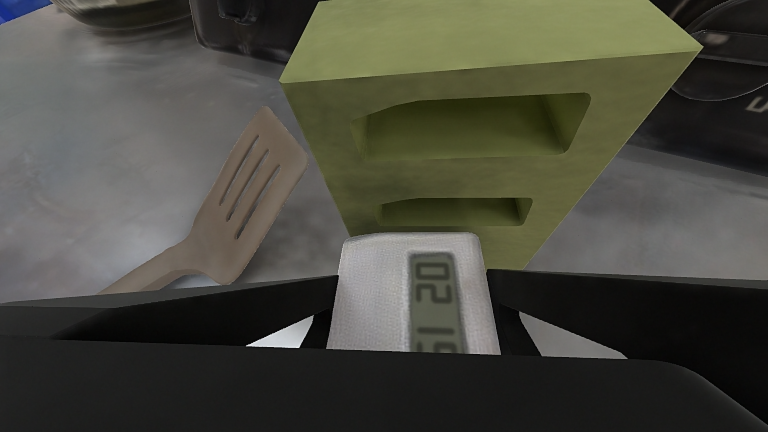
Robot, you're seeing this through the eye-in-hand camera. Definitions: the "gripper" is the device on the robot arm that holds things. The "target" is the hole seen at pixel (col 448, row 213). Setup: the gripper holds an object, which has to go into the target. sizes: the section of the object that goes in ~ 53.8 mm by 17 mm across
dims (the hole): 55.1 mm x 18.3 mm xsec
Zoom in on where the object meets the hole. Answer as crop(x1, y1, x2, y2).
crop(250, 60, 600, 410)
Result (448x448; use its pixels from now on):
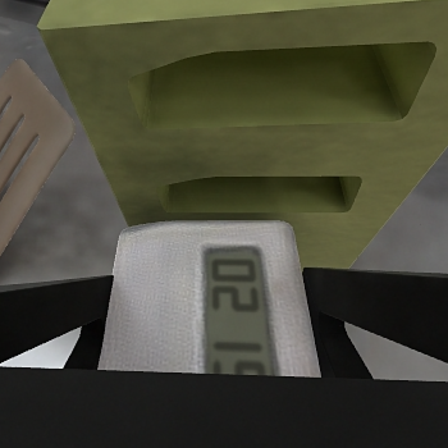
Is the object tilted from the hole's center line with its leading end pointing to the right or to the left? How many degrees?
Left, 1°
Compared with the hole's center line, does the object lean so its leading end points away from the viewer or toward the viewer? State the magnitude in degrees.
Away, 4°
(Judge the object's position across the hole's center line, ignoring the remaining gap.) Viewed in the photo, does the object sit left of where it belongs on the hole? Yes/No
Yes
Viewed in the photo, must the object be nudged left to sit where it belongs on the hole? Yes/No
No
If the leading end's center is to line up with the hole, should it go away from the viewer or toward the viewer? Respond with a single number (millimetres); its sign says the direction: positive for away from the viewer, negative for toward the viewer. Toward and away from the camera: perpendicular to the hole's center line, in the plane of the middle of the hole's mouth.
-14.9
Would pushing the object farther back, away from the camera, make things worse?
Yes
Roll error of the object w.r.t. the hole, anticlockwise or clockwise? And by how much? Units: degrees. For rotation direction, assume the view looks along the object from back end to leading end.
0°
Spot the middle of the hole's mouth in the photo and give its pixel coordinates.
(254, 195)
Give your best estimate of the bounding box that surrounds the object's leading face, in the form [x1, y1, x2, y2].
[123, 217, 289, 245]
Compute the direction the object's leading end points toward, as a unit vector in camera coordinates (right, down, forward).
[0.06, -0.79, 0.61]
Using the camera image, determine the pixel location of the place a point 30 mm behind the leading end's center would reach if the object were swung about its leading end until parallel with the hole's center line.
(203, 331)
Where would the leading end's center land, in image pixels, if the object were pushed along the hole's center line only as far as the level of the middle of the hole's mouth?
(205, 222)
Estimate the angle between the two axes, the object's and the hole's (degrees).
5°
